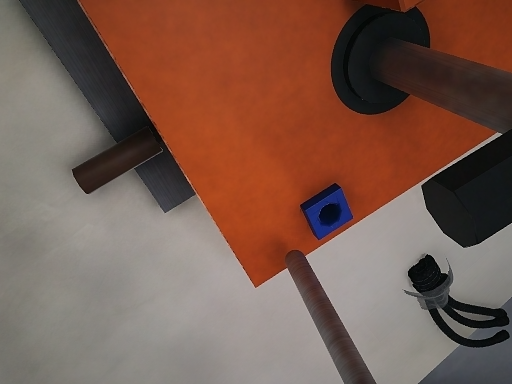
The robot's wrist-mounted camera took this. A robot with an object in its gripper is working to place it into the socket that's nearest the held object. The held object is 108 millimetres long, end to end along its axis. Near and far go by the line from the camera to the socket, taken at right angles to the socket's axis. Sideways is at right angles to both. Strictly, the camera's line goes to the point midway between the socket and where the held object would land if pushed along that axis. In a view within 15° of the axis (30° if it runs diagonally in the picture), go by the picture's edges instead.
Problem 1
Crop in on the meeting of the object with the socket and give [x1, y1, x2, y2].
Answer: [220, 140, 400, 320]
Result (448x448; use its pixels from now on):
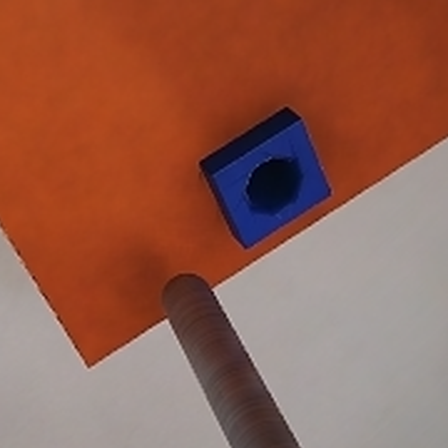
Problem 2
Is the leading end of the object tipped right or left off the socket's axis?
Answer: Right
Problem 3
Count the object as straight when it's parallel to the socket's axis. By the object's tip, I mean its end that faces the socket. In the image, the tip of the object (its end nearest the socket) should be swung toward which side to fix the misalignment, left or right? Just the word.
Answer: left
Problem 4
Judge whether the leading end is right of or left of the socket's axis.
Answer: Left
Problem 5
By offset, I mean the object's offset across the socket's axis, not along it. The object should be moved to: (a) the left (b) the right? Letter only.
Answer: b
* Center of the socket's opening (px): (274, 186)
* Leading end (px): (179, 284)
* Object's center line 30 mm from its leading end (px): (246, 412)
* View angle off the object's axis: 40 degrees
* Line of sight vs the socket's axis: 42 degrees
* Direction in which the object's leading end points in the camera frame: [-0.24, -0.47, 0.85]
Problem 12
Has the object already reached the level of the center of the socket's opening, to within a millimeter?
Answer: No
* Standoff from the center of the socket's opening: 6 mm
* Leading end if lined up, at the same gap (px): (291, 202)
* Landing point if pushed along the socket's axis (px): (164, 266)
